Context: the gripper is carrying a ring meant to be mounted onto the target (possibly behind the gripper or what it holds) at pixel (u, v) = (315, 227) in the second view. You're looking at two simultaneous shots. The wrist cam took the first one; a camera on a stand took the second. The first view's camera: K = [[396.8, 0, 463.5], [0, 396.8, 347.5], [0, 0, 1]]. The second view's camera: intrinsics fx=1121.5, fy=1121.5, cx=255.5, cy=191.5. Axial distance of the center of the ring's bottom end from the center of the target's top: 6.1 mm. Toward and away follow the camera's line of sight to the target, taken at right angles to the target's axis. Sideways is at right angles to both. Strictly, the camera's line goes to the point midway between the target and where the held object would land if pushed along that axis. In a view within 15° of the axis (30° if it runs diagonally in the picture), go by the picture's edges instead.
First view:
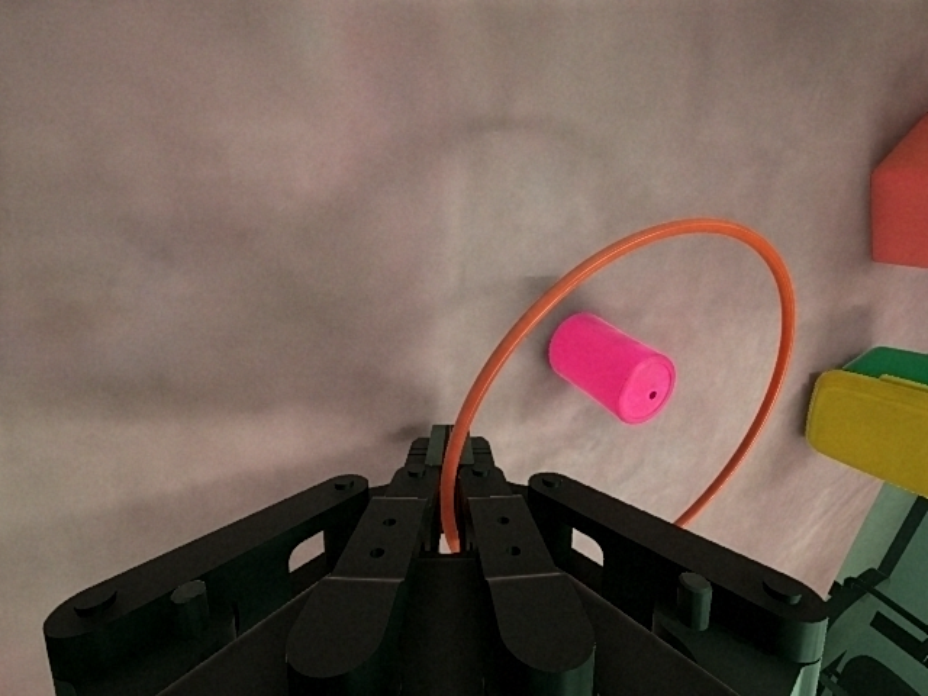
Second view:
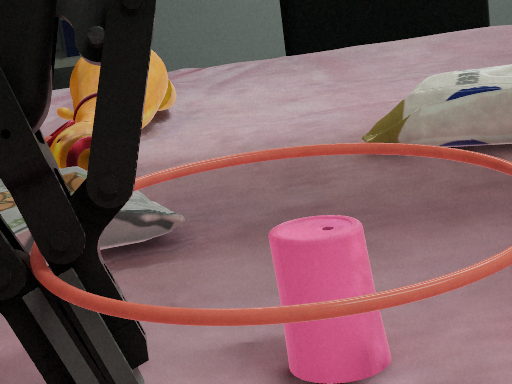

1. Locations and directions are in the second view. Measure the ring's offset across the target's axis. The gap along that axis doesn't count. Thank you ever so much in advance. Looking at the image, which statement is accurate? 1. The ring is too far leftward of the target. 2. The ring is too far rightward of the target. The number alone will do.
1

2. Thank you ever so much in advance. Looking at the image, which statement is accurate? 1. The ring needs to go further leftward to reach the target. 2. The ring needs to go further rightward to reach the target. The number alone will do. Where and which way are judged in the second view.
2
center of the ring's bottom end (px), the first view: [635, 435]
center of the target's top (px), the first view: [647, 391]
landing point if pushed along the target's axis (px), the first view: [622, 426]
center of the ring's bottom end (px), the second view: [291, 222]
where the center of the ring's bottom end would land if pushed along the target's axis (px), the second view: [294, 243]

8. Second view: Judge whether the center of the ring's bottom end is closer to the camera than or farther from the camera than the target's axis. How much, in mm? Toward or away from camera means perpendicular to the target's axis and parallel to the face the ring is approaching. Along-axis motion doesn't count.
14.0 mm closer

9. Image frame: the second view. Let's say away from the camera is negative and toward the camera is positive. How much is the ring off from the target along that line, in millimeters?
+14.0 mm
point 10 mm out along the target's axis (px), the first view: [671, 404]

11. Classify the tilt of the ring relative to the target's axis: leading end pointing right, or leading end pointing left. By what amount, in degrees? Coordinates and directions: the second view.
1° left
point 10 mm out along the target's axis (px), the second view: [311, 194]
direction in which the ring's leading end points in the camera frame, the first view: [-0.39, -0.40, 0.83]

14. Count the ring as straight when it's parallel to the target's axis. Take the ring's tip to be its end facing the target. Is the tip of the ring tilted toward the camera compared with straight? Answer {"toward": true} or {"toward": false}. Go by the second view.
{"toward": false}

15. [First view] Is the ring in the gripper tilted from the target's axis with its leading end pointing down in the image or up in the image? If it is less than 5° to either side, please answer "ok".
ok

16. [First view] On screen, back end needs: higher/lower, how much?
Higher, 3°
